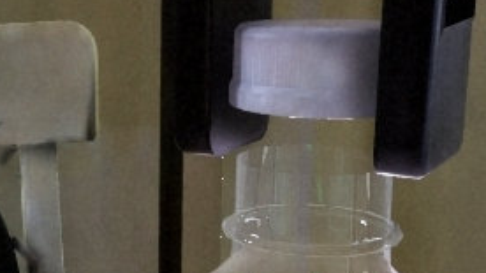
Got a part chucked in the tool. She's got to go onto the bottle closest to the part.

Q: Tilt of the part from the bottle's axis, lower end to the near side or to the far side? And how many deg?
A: 0°
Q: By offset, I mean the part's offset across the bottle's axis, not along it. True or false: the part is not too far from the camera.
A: False
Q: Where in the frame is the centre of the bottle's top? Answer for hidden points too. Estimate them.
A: (311, 221)
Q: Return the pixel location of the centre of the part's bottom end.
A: (321, 104)
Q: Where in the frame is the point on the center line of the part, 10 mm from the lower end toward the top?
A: (325, 38)
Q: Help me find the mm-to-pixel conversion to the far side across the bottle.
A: 1.6
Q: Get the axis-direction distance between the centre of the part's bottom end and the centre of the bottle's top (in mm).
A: 17.9
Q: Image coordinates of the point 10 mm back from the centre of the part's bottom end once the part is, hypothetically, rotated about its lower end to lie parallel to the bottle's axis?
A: (325, 38)
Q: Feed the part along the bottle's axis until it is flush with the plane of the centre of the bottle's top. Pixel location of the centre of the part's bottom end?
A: (316, 217)
